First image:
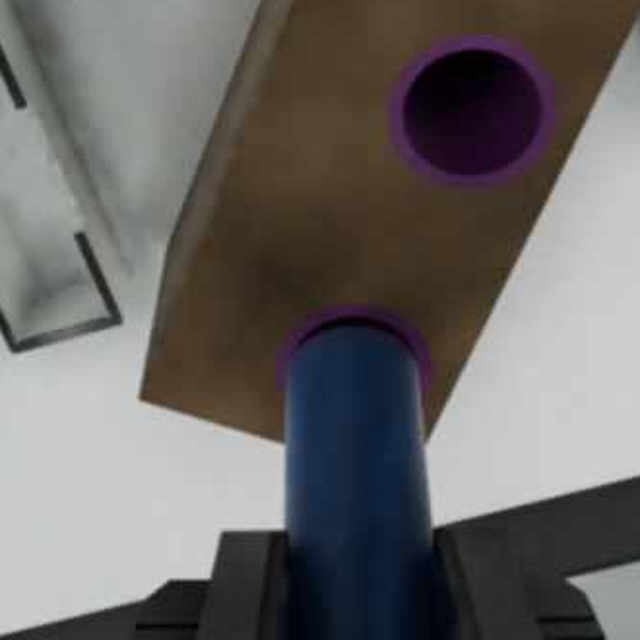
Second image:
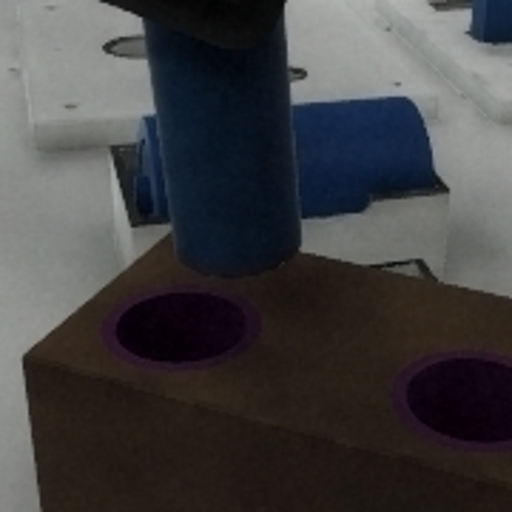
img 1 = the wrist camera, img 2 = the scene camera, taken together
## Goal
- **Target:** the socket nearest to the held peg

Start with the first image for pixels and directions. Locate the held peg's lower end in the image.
(352, 375)

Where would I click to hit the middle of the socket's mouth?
(354, 370)

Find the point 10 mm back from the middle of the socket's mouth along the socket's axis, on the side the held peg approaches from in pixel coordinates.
(355, 417)

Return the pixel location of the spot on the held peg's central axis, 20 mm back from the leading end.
(357, 493)

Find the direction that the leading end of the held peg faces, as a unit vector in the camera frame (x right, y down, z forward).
[0.00, -0.47, 0.88]

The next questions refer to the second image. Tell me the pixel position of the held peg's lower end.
(239, 247)

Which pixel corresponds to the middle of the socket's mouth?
(182, 325)

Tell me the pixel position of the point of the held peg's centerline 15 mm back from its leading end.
(228, 138)

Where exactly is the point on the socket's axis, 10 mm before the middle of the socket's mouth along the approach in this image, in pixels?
(179, 258)

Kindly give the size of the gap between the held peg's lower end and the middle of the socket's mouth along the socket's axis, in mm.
11.7

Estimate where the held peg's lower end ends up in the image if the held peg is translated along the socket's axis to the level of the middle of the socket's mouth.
(240, 325)

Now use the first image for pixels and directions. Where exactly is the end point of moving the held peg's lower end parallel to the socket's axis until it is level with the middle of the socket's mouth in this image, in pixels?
(350, 322)

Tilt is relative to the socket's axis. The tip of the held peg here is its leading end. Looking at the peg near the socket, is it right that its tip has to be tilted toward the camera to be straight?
No

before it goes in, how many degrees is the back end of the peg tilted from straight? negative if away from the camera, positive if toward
-4°

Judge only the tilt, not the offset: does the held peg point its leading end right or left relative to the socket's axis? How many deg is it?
1° left

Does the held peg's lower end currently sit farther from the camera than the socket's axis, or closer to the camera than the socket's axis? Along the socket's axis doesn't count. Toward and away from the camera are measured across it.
Closer

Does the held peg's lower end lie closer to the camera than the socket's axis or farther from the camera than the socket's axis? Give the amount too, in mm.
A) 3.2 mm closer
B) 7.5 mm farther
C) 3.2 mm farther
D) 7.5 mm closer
D
